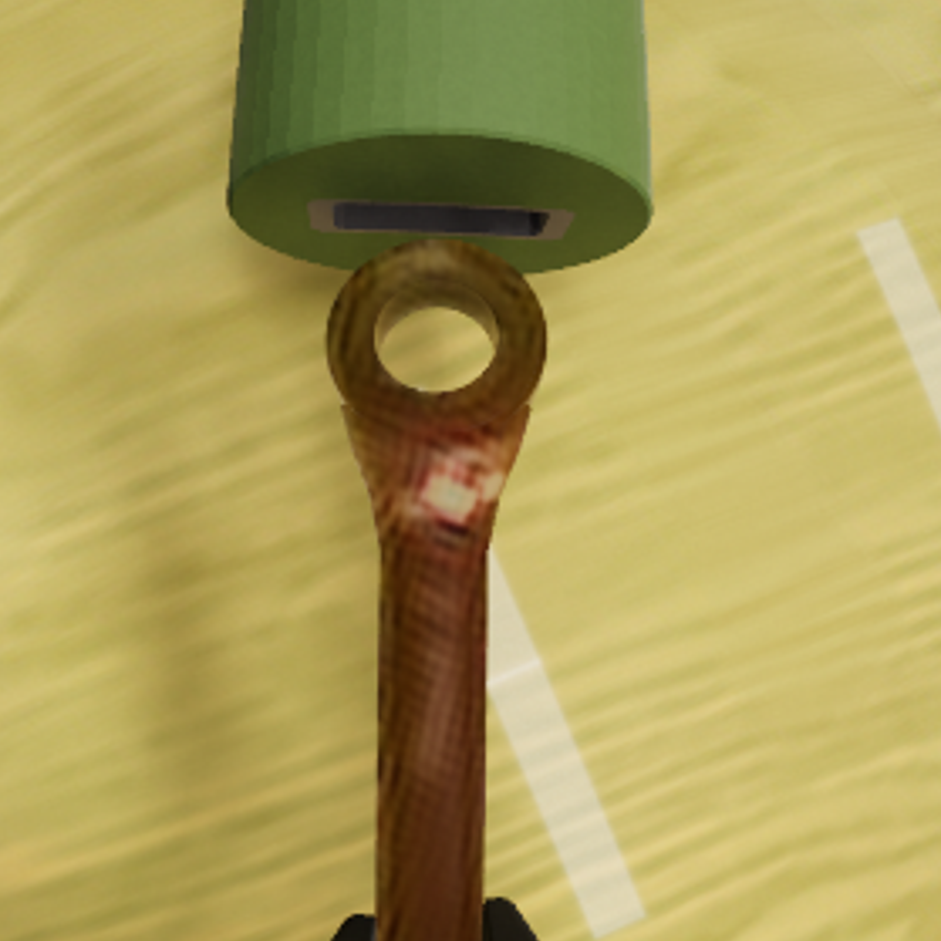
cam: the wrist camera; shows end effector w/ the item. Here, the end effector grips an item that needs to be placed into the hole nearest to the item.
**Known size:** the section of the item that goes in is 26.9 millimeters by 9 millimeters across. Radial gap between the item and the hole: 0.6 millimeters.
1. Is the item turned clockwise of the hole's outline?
No.
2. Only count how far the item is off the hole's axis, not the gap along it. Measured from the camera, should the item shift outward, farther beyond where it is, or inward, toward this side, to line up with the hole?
Outward
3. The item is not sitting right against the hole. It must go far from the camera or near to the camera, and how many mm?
Far from the camera, by 3.8 mm.
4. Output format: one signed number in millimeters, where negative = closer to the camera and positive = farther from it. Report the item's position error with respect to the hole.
-3.8
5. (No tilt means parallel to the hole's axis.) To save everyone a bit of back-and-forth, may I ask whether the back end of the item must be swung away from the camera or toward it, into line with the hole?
Away
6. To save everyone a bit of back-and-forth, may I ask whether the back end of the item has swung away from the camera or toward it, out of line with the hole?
Toward
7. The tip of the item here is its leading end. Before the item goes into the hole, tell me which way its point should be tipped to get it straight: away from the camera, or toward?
Toward
